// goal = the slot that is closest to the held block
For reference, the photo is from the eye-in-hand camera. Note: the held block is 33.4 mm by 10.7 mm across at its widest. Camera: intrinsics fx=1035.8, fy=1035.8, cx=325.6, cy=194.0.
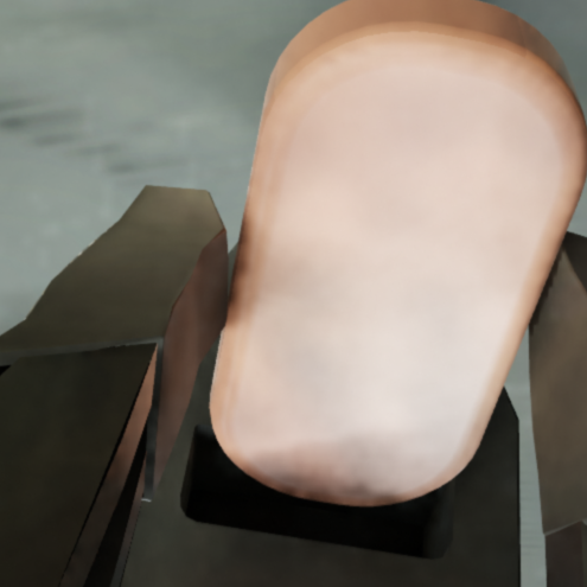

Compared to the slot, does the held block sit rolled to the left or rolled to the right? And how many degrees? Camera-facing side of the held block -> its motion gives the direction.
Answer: 2 deg right
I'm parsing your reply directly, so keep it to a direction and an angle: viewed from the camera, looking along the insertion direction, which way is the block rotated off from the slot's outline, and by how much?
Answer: counterclockwise 2°
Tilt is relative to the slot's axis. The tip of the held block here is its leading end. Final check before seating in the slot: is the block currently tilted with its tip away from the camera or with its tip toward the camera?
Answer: It is tilted with its tip 16° toward the camera.
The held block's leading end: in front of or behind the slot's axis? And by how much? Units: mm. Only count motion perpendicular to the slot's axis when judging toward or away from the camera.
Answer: 0 mm
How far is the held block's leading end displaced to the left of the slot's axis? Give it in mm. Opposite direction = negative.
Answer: 0
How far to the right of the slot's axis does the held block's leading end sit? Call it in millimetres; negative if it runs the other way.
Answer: 0
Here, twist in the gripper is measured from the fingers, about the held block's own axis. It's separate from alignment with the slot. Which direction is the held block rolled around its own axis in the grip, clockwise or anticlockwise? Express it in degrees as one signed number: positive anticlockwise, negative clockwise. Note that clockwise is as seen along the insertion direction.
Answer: 0
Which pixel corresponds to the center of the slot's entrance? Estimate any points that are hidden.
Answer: x=320, y=491
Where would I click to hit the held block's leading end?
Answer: x=324, y=476
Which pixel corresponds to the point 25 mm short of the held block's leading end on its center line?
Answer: x=365, y=337
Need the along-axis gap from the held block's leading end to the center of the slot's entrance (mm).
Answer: 4
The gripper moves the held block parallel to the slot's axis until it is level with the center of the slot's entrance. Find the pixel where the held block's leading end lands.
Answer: x=321, y=488
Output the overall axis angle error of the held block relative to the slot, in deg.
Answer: 16
